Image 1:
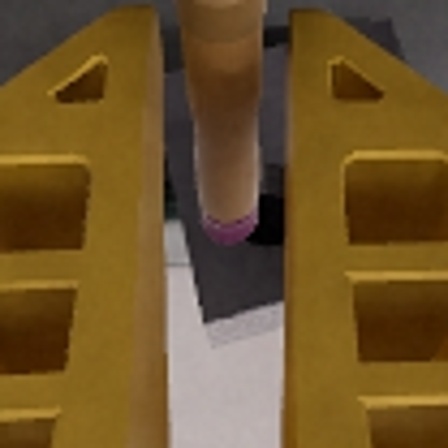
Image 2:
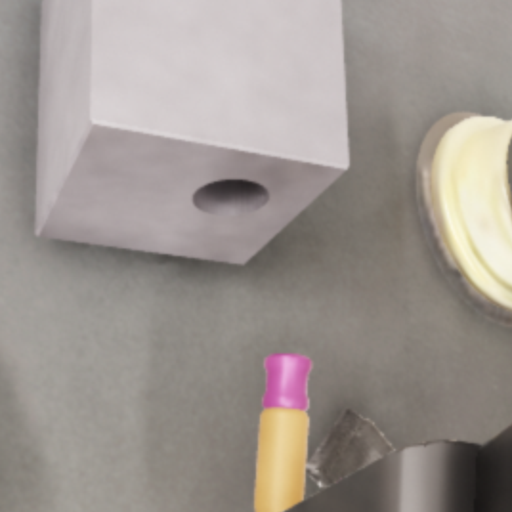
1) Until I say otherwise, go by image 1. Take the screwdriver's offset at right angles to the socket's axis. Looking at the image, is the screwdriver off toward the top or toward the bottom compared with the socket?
It's off toward the bottom of the image.

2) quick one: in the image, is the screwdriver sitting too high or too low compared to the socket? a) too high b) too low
b

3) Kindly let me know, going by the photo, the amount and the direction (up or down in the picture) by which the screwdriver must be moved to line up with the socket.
Up, 7.3 mm

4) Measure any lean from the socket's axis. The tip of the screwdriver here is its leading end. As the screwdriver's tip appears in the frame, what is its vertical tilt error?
Tip tilted down

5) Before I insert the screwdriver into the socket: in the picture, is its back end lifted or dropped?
Lifted

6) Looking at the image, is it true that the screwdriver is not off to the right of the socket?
Yes

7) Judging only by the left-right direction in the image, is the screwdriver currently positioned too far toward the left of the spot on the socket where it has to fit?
Yes

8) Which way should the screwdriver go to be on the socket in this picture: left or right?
right
